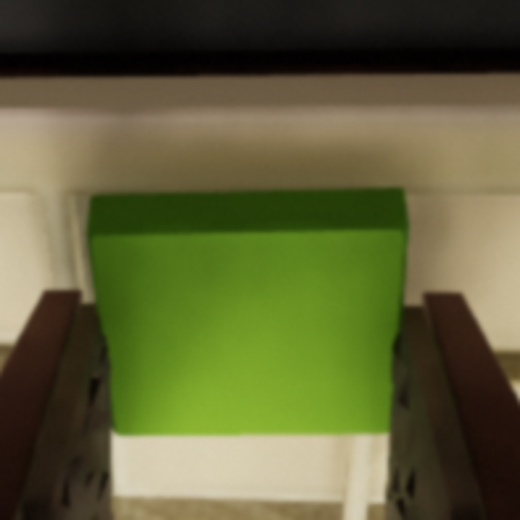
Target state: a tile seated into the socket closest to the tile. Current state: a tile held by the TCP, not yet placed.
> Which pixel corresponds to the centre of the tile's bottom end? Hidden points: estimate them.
(249, 303)
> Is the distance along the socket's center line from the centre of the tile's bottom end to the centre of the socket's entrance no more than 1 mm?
no
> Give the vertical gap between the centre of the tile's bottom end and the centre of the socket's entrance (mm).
5.1 mm
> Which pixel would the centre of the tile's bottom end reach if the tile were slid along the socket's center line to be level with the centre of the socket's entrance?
(251, 259)
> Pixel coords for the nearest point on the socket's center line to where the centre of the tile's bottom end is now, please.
(218, 334)
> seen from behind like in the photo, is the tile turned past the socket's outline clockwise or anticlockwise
anticlockwise
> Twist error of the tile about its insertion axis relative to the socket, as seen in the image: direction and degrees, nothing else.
counterclockwise 2°
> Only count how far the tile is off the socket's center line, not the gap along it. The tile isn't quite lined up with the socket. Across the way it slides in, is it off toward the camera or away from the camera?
toward
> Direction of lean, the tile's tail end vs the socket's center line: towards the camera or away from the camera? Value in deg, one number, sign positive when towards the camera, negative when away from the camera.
6
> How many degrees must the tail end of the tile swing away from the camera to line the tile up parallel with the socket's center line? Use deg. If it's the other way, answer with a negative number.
6
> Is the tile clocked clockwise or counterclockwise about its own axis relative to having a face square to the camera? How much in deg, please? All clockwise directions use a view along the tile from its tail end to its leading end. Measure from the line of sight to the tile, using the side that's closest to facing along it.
counterclockwise, 2°
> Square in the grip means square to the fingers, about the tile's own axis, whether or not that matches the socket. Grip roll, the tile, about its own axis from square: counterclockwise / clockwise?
counterclockwise
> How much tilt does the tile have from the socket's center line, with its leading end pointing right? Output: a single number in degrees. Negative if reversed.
-1
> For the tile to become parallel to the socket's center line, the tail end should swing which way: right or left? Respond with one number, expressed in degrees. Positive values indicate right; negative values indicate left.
-1
